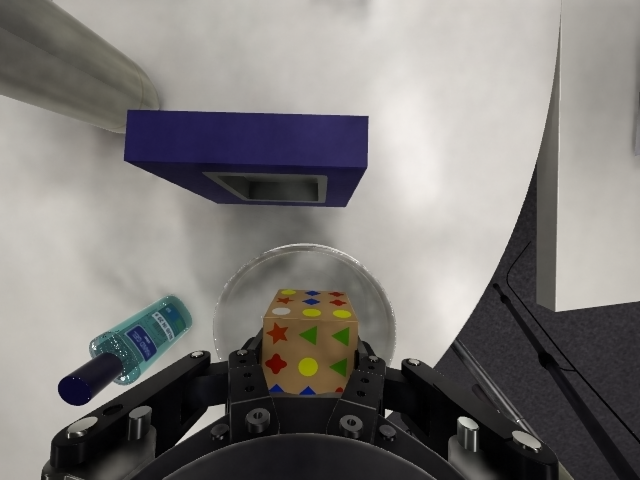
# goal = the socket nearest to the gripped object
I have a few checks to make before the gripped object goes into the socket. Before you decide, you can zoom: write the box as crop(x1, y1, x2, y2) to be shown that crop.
crop(110, 110, 480, 480)
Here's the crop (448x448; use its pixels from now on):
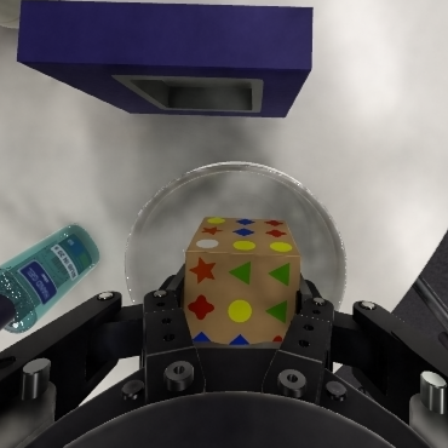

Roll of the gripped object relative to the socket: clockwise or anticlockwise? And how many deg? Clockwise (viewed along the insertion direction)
clockwise, 2°

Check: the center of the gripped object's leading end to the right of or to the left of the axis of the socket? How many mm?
right, 27 mm

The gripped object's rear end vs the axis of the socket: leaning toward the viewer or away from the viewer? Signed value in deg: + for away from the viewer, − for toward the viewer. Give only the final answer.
8

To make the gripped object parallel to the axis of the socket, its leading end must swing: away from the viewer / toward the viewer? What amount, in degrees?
away, 8°
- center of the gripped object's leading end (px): (244, 231)
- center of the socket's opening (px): (201, 97)
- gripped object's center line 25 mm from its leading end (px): (242, 274)
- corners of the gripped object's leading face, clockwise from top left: (203, 215), (285, 218), (301, 253), (184, 250)
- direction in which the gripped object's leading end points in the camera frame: [0.04, -1.00, -0.08]
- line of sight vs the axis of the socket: 76°
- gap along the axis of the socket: 74 mm
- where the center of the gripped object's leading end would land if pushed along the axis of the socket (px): (248, 99)
